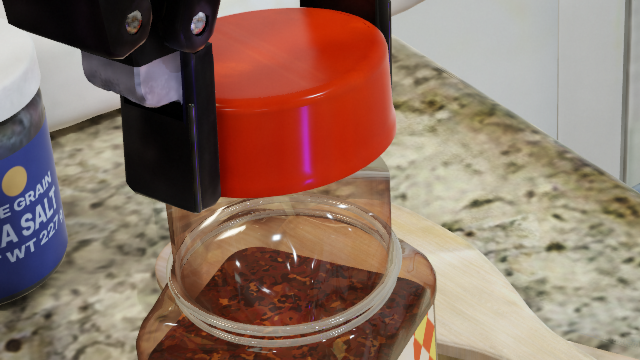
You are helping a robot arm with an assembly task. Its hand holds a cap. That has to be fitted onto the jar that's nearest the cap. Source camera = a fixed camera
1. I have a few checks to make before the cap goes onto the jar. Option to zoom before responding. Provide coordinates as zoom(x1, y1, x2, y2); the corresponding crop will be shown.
zoom(120, 0, 480, 360)
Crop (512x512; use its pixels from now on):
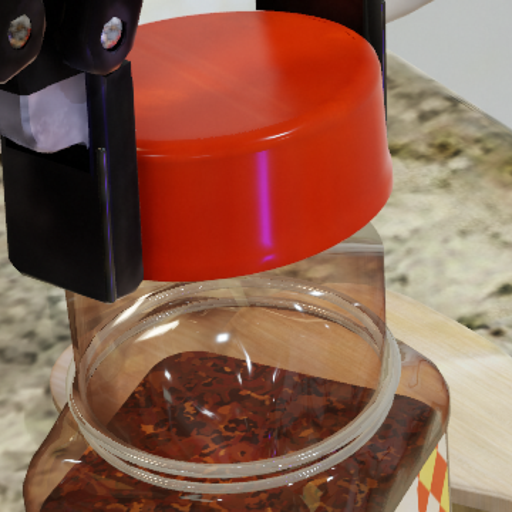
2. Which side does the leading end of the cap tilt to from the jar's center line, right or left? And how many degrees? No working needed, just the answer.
Right, 1°
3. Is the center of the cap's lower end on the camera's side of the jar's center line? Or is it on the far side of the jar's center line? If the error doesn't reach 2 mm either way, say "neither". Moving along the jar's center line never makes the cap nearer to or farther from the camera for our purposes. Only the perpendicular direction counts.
Far side
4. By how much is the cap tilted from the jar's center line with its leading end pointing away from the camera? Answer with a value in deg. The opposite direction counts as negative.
-8
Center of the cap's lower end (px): (216, 201)
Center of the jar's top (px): (223, 262)
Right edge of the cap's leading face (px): (394, 180)
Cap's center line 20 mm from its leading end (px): (202, 84)
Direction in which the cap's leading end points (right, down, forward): [0.10, 0.89, 0.44]
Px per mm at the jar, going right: 6.4
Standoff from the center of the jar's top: 6 mm
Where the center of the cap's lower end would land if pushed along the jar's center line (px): (219, 234)
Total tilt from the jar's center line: 8°
